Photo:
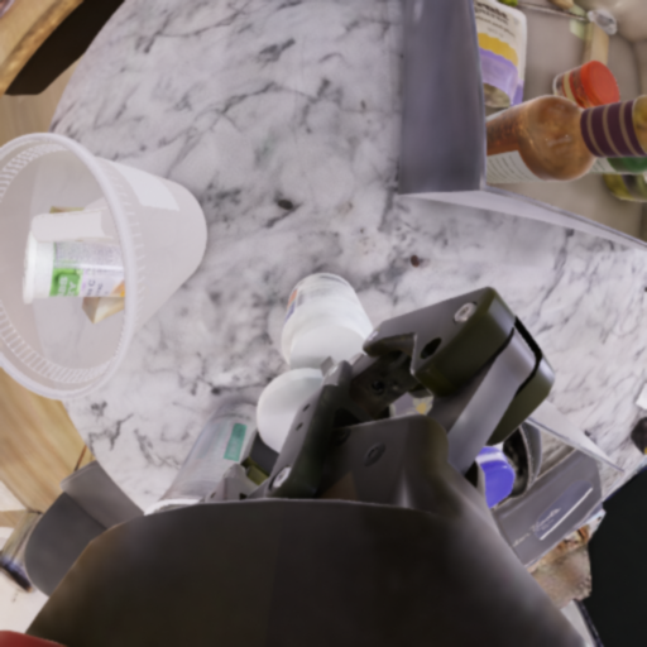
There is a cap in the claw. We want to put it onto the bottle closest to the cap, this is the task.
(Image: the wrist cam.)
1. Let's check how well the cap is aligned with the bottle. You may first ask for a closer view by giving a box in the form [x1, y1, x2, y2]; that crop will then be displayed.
[230, 290, 460, 520]
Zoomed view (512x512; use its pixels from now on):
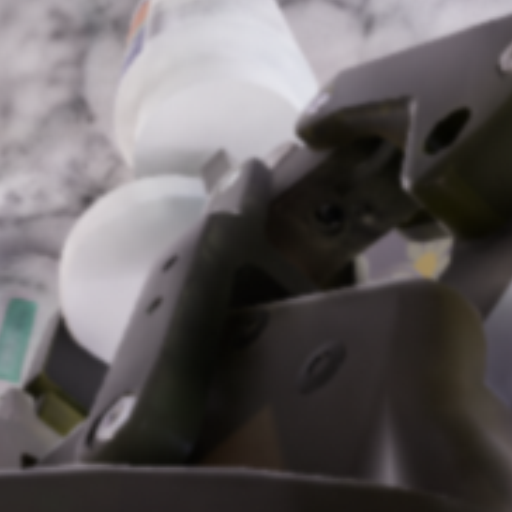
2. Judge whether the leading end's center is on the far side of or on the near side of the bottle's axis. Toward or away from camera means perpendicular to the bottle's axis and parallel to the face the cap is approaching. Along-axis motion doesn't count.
far side
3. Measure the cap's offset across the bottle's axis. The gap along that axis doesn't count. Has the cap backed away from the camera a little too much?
Yes
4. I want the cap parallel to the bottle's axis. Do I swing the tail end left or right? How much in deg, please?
left, 8.6 deg
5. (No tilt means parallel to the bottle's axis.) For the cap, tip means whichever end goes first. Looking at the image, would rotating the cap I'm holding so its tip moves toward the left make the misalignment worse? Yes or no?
Yes
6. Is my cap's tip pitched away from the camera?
Yes.
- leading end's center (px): (166, 271)
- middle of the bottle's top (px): (225, 165)
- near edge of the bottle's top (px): (221, 79)
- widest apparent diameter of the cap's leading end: 209 px
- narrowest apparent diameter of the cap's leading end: 179 px
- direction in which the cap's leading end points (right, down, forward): [-0.19, -0.24, 0.95]
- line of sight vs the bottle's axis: 28.2 deg
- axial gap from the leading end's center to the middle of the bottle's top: 10.3 mm
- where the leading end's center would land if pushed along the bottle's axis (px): (166, 245)
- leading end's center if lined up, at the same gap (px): (229, 189)
